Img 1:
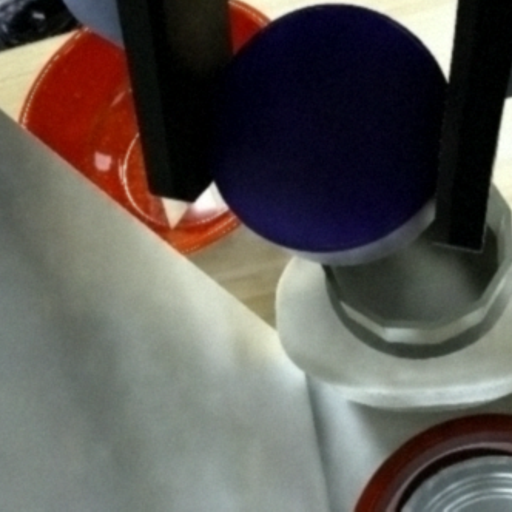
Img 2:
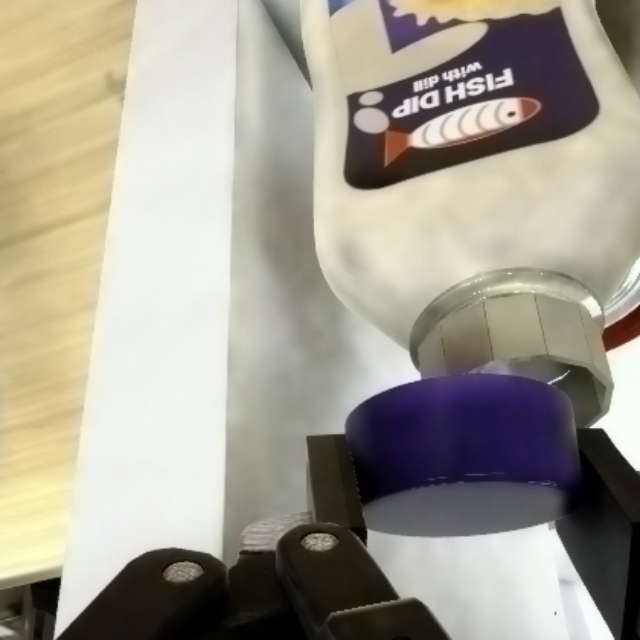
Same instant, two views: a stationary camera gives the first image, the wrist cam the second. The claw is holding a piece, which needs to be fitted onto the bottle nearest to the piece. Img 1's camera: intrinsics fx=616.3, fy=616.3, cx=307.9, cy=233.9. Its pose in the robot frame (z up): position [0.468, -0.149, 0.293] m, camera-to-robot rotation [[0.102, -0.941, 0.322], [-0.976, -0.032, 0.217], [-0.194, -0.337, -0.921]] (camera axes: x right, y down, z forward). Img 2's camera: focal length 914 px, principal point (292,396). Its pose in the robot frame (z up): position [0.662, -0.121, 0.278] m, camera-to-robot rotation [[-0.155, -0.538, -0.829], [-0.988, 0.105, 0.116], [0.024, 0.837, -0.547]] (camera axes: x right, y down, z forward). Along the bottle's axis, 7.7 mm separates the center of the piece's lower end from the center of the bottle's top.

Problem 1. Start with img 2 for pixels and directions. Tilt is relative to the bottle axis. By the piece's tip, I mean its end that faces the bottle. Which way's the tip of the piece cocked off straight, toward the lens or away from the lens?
Toward
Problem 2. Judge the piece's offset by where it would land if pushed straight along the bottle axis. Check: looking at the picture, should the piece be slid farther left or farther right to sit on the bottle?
Farther right
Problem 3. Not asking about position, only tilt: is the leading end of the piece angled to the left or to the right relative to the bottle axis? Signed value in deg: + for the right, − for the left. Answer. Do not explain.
3
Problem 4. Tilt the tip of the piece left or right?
Left
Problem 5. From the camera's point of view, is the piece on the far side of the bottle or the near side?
The near side
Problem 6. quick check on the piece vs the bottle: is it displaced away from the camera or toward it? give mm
toward the camera, 13.9 mm
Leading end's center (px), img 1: (342,153)
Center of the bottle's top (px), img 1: (412,233)
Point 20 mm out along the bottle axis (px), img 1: (407,190)
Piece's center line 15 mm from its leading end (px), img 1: (325,128)
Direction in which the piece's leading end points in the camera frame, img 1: [0.24, 0.13, 0.96]
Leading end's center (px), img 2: (454,416)
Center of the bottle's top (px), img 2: (517,409)
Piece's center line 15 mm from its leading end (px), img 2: (462,497)
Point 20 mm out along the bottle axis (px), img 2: (535,502)
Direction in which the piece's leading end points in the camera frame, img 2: [-0.03, -0.93, 0.36]
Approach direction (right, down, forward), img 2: [-0.02, -0.84, 0.55]
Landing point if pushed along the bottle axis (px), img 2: (449,381)
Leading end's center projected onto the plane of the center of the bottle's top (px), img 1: (348,171)
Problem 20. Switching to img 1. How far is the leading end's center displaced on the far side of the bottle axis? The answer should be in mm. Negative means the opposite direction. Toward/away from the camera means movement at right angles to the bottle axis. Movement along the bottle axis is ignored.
15.6
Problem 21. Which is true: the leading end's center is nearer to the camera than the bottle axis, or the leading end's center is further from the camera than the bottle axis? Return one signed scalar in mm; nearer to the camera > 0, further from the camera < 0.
-15.6
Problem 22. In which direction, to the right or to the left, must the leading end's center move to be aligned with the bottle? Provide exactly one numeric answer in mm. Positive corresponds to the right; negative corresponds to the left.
9.2
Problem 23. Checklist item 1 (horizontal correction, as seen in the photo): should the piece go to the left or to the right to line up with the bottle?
Right
